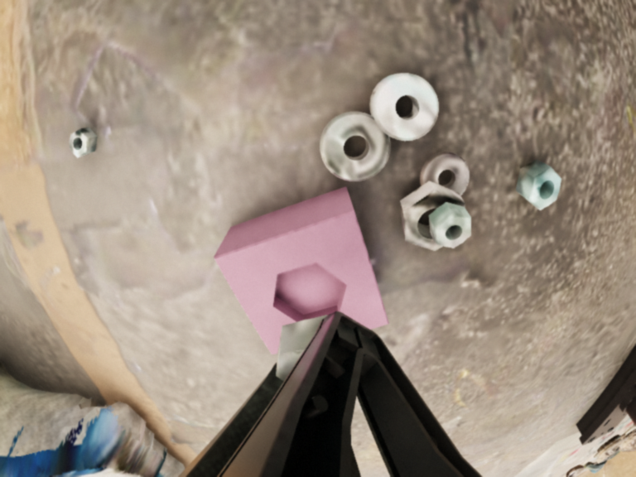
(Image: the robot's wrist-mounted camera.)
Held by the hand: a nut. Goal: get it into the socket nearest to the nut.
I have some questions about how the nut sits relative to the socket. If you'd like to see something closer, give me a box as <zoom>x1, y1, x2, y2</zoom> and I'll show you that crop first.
<zoom>220, 200, 420, 400</zoom>
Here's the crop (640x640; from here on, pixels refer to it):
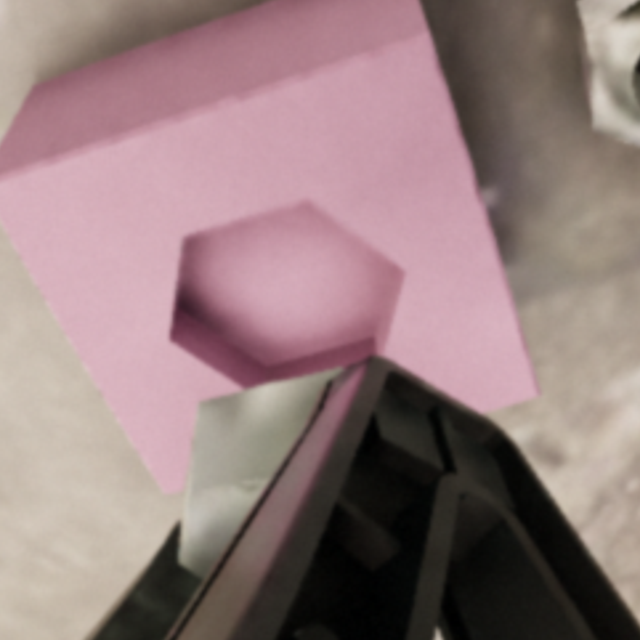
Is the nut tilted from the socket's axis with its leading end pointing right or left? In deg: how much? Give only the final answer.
0°
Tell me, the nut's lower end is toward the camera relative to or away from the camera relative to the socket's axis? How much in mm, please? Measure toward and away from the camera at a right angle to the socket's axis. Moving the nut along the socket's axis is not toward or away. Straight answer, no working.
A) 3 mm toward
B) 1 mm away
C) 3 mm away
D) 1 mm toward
A
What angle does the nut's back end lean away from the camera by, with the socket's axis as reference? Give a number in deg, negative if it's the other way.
7
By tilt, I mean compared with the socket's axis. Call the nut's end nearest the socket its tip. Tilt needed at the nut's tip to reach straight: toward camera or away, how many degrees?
Away, 7°
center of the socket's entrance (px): [284, 307]
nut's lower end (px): [311, 453]
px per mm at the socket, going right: 10.1
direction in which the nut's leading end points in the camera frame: [-0.01, -0.54, 0.84]
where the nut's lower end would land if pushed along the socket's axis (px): [309, 282]
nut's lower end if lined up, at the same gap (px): [281, 479]
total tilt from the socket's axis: 7°
